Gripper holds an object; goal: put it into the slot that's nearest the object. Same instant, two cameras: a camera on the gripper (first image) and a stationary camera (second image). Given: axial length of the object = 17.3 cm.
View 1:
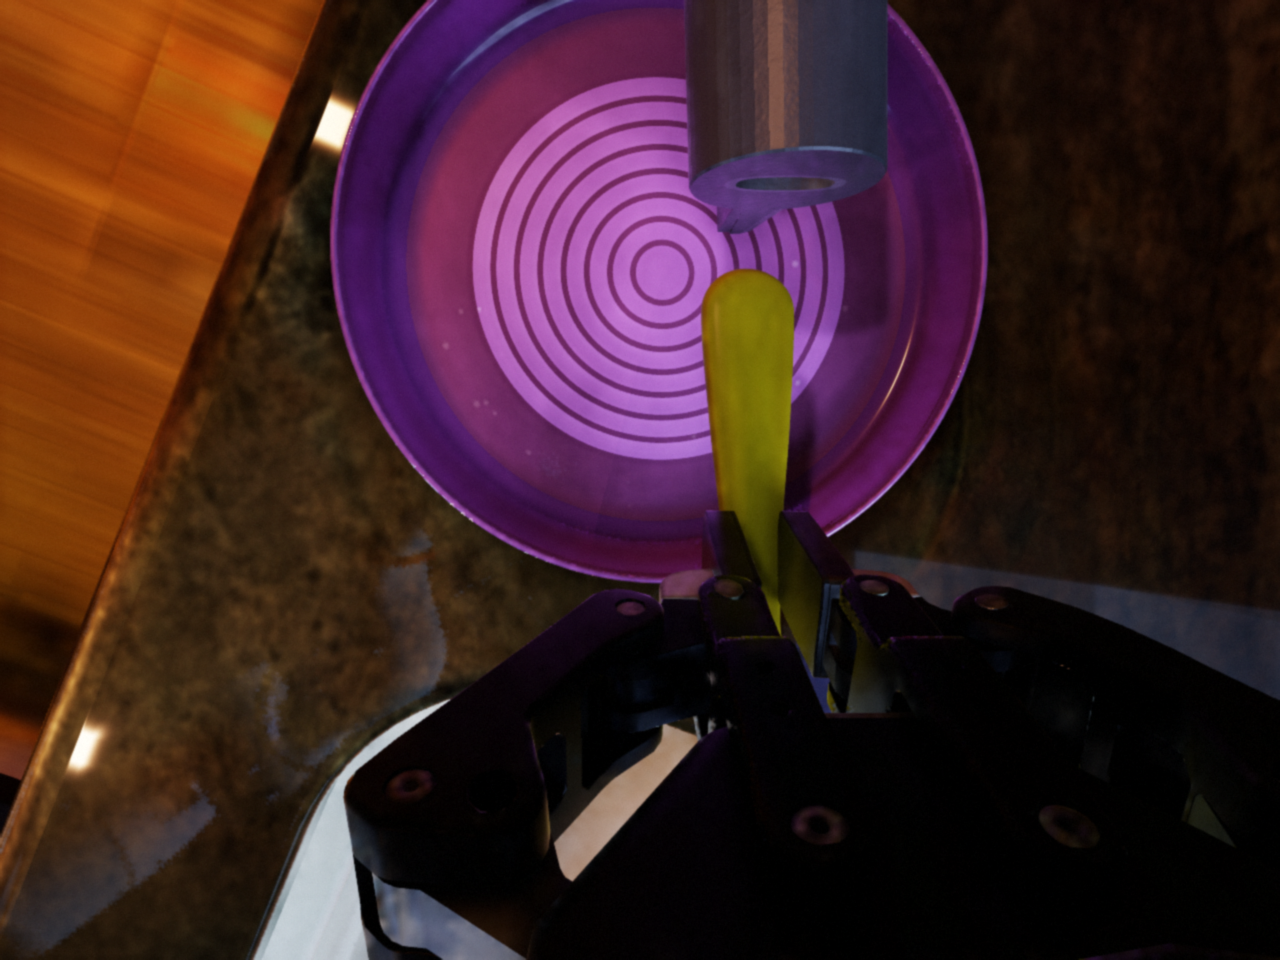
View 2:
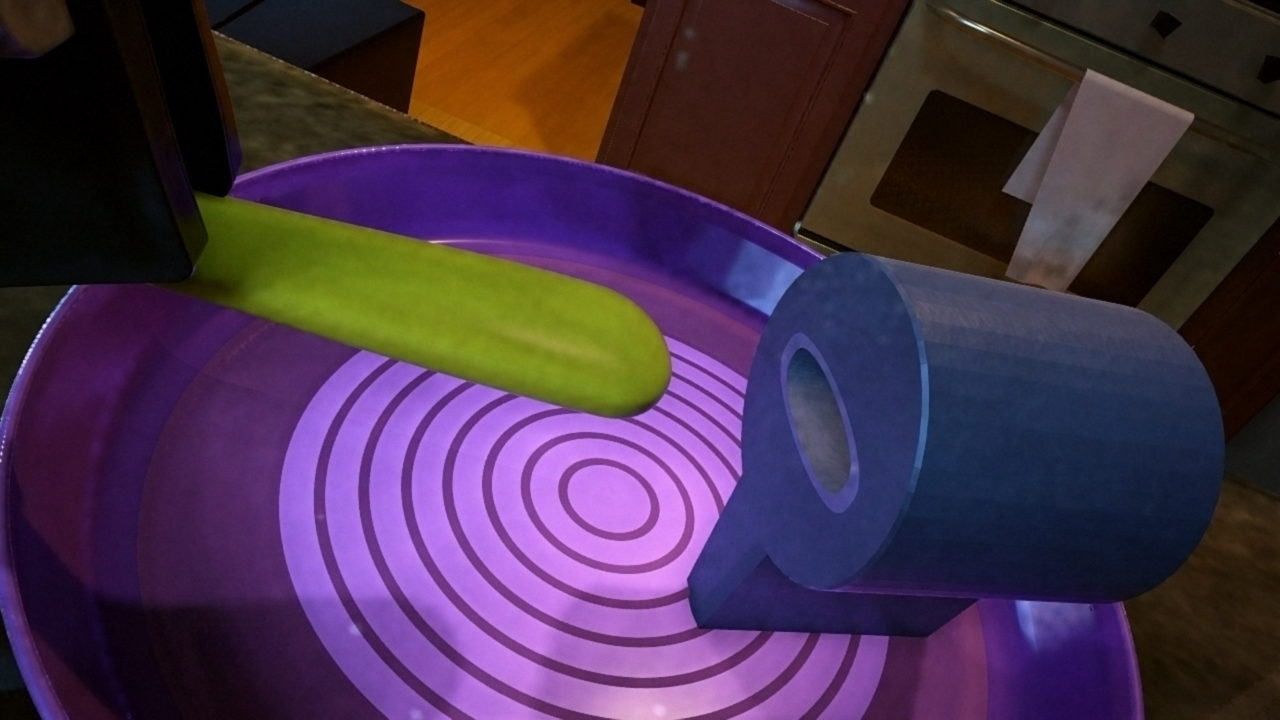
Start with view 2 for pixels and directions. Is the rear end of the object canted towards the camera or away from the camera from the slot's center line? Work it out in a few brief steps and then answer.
If it were straight, the object would be seen about 69° from end-on
It's seen about 66° from end-on
Its rear end leans 69 - 66 = 3° towards the camera, so its leading end points away from the camera
=> towards
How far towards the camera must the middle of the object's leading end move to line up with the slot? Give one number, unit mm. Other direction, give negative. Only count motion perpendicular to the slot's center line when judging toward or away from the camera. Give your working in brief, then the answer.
View 2: leading end at (668, 365), slot at (816, 417)
View 1: leading end at (746, 269), slot at (785, 184)
Let g be the gap along the axis, d the offset away from view 2's camera, and s the offset downward in view 2
s ≈ -4.4 mm
In view 2 it looks 21.0 mm out along the axis: 0.86 g + 0.52 d + 0.01 s = 21.0
In view 1 it looks -9.6 mm across the axis (right is positive): -0.91 d + 0.42 s = -9.6
Solving: g = 19.3 mm, d = 8.5 mm
=> 8.5
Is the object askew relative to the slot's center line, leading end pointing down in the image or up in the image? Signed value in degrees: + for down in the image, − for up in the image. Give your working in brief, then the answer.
Leading end at (668, 365)
50 mm back along its center line: (297, 265)
If it were straight, that would be at (287, 313)
The difference has a component of 47.3 px up in the image
At about 8.31 px/mm, that's 47.3 / 8.31 = 5.7 mm
Its rear end leans asin(5.7 / 50) = 7° that way, so its leading end points down in the image
=> 7
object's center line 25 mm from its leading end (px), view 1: (747, 370)
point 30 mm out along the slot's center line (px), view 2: (611, 391)
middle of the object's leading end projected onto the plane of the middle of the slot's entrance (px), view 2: (790, 382)
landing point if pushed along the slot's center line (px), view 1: (745, 187)
